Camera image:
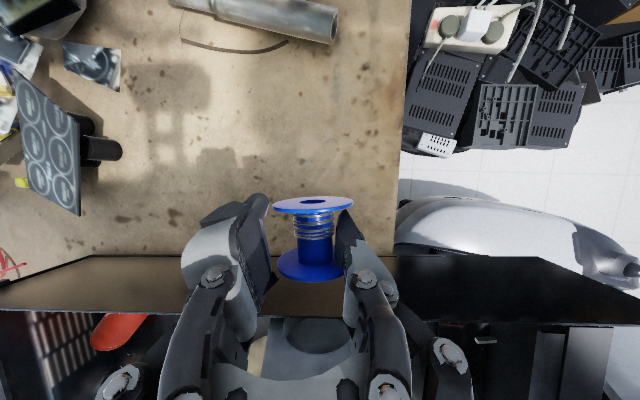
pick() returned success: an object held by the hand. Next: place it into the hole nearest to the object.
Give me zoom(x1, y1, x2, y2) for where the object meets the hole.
zoom(190, 120, 470, 400)
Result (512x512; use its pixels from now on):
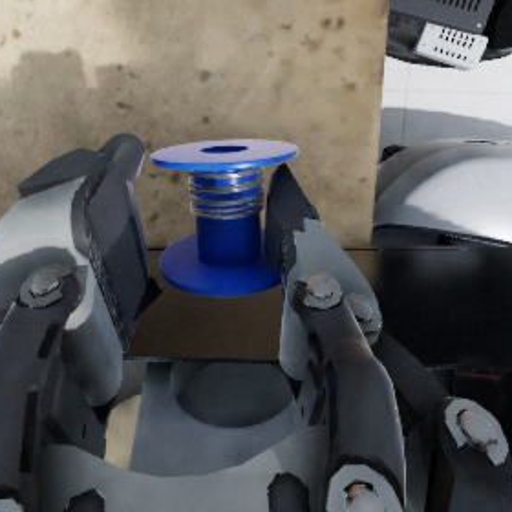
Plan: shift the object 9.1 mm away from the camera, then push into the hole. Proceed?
Yes. It's already straight, so go ahead.
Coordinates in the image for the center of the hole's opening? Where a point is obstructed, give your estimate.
[235, 367]
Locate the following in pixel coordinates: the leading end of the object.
[230, 257]
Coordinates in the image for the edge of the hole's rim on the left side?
[170, 372]
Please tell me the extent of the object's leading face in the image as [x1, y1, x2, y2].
[159, 230, 300, 298]
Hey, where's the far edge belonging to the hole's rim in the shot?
[233, 325]
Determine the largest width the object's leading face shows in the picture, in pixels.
141 px
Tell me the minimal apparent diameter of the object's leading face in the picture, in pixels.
66 px
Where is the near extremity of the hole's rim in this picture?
[238, 428]
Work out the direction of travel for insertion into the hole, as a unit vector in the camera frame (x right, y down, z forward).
[0.04, 0.99, 0.13]
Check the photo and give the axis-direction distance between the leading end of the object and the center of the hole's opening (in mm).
49.4 mm
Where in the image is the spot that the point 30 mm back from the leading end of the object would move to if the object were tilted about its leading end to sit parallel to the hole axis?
[225, 172]
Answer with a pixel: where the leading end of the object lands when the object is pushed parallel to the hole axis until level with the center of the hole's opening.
[236, 386]
